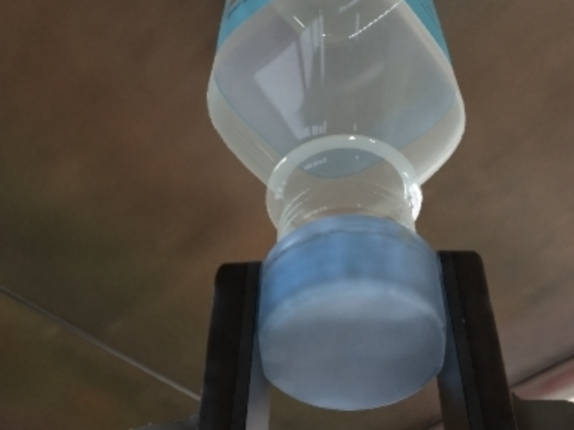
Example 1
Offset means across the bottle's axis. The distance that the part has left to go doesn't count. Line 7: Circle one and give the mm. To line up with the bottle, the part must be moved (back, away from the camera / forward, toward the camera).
Back, away from the camera, 6 mm
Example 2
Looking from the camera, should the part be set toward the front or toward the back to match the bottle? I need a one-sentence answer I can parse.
It should be set toward the back.
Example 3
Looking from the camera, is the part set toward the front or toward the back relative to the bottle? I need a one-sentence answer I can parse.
It is set toward the front.
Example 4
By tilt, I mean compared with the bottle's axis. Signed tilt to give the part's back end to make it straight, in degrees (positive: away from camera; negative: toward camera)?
+3°
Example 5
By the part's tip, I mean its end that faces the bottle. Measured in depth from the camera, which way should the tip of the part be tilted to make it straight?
Toward the camera
